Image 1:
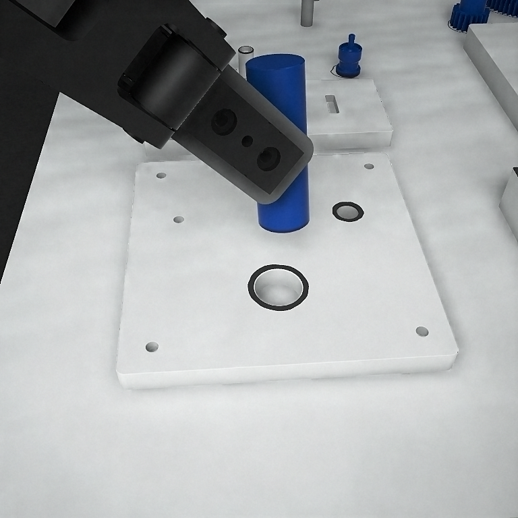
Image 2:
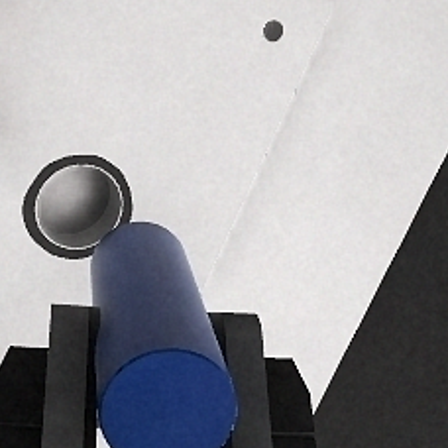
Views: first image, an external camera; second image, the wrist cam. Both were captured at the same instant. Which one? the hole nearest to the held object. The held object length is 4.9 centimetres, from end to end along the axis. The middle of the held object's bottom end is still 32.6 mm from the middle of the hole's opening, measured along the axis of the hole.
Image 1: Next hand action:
Swing the held object's back end 4.9° right and 12.9° closer to the camera, pivoting on its leading end. Move the held object 1.0 mm left and 1.6 mm farther from the camera. Then slide it straight in.
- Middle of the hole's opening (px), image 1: [278, 286]
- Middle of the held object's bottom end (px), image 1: [284, 221]
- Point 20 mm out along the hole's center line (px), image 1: [279, 246]
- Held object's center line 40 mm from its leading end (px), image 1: [276, 94]
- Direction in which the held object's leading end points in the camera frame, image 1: [0.07, 0.84, 0.54]
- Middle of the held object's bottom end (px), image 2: [138, 267]
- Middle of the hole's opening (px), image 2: [79, 207]
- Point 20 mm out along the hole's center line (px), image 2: [107, 242]
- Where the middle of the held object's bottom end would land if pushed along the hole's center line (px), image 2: [88, 206]
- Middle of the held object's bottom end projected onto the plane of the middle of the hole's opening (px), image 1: [281, 290]

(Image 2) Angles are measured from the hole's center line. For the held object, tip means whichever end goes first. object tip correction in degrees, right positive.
-13.5

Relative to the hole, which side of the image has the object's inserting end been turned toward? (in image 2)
Right
